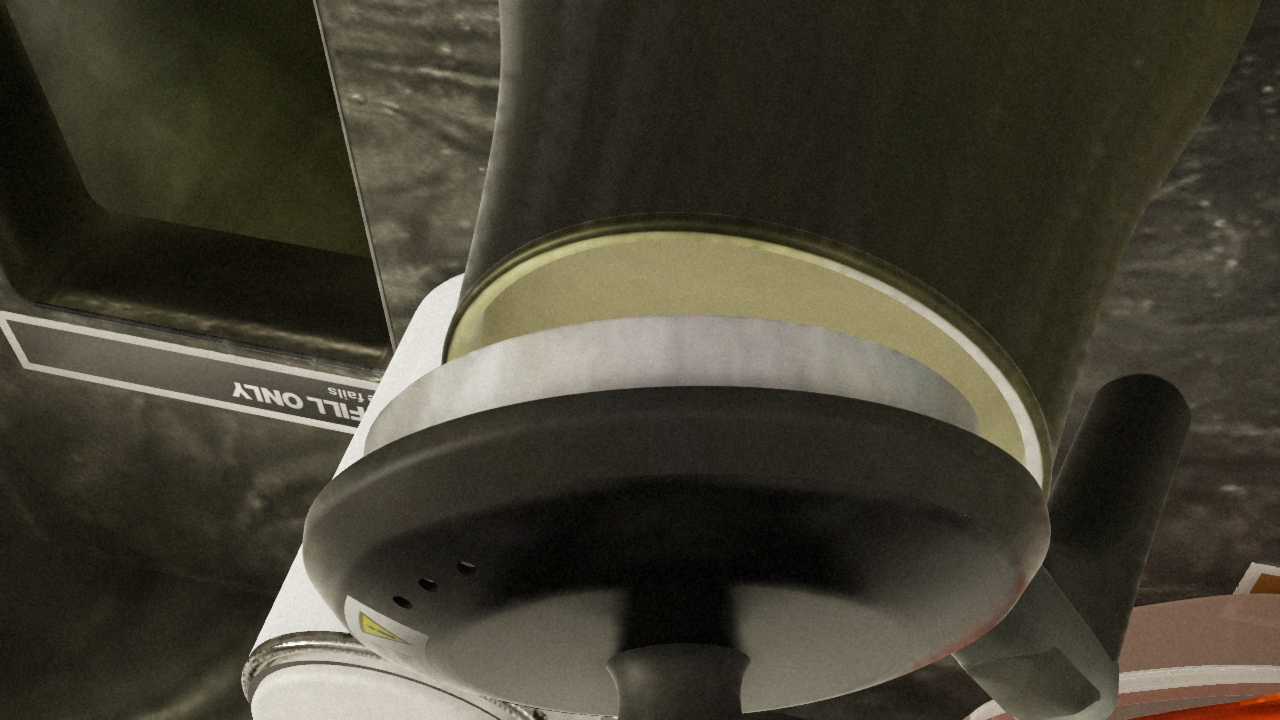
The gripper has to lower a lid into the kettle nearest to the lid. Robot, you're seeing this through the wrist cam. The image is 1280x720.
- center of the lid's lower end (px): (671,466)
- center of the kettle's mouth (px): (730,454)
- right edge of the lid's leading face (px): (967,470)
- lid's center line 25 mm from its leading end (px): (678,684)
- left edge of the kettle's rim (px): (456,376)
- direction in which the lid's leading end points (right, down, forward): [-0.02, -0.88, 0.48]
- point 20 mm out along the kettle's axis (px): (697,580)
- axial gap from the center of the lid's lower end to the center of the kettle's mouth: 17.3 mm
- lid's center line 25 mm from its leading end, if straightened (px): (614,658)
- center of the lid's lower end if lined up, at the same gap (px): (701,562)
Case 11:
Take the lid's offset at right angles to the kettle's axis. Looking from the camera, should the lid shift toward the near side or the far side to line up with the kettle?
Far side
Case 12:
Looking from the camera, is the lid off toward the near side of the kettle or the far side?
Near side
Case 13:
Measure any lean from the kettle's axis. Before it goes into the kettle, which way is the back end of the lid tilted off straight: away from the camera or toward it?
The back end is tilted 10° away from the camera.
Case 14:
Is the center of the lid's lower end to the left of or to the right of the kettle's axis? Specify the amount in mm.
left, 6.5 mm
